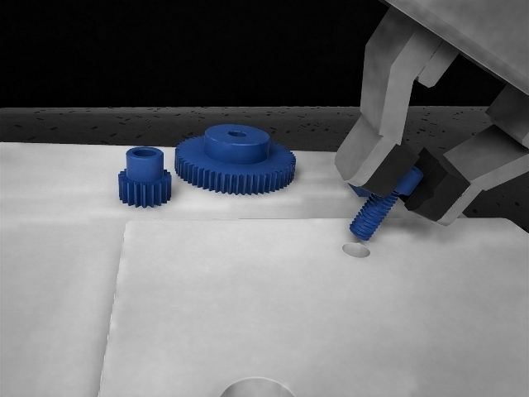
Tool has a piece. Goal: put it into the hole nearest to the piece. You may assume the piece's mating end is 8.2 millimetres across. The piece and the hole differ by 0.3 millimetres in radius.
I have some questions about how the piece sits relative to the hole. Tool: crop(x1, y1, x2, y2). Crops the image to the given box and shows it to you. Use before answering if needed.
crop(310, 180, 410, 280)
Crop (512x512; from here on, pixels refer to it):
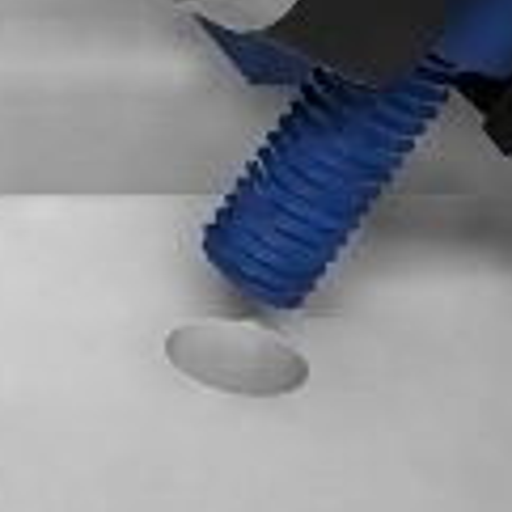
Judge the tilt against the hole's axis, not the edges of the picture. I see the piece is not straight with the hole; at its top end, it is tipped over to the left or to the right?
It is tipped to the right.
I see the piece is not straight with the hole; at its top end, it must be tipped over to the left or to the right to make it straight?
It must be tipped to the left.
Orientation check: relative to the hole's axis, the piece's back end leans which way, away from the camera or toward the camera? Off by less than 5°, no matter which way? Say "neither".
away
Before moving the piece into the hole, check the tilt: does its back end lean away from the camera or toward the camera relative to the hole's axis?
away
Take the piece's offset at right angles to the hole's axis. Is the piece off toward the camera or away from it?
away
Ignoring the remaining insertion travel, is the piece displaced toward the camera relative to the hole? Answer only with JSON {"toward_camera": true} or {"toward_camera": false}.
{"toward_camera": false}
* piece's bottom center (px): [250, 270]
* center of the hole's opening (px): [237, 355]
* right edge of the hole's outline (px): [307, 371]
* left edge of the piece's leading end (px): [196, 237]
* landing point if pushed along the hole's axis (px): [242, 304]
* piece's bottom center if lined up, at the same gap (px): [244, 320]
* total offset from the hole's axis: 7.0 mm
